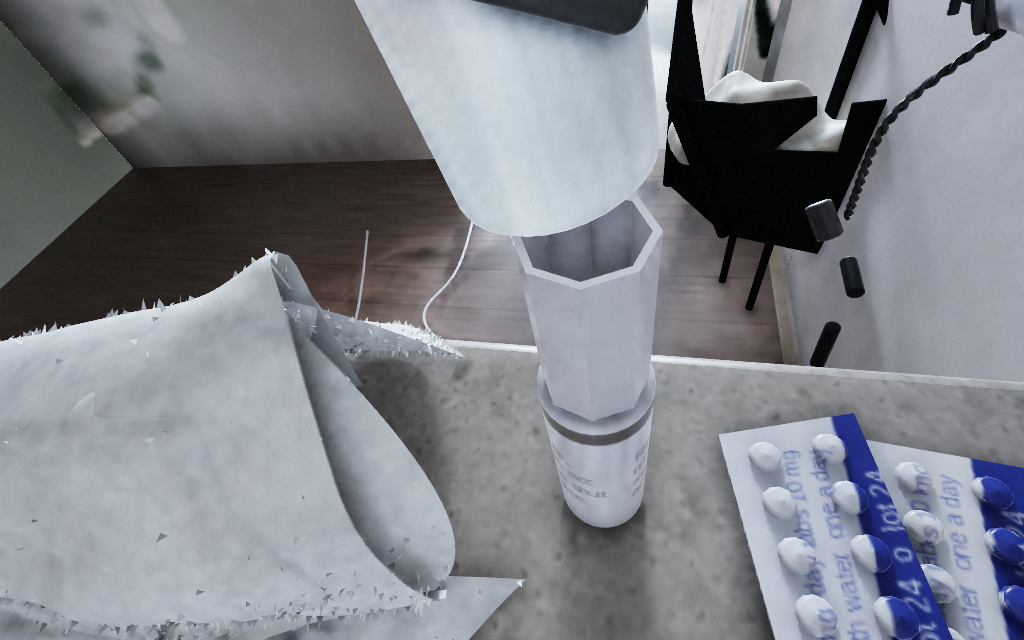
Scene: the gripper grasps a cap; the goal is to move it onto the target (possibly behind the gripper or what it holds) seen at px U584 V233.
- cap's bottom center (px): [555, 173]
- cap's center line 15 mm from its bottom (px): [525, 73]
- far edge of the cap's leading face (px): [552, 122]
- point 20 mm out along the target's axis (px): [576, 120]
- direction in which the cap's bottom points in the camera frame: [0.32, 0.61, 0.73]
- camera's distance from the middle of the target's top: 8.2 cm
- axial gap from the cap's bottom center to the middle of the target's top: 0.012 m
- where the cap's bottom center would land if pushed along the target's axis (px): [563, 235]
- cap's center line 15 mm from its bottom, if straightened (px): [543, 69]

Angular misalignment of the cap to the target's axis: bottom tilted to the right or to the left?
right

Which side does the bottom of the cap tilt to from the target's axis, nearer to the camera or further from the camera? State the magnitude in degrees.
nearer, 1°

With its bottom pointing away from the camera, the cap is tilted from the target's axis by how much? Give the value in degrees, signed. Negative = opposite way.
-1
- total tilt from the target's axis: 9°
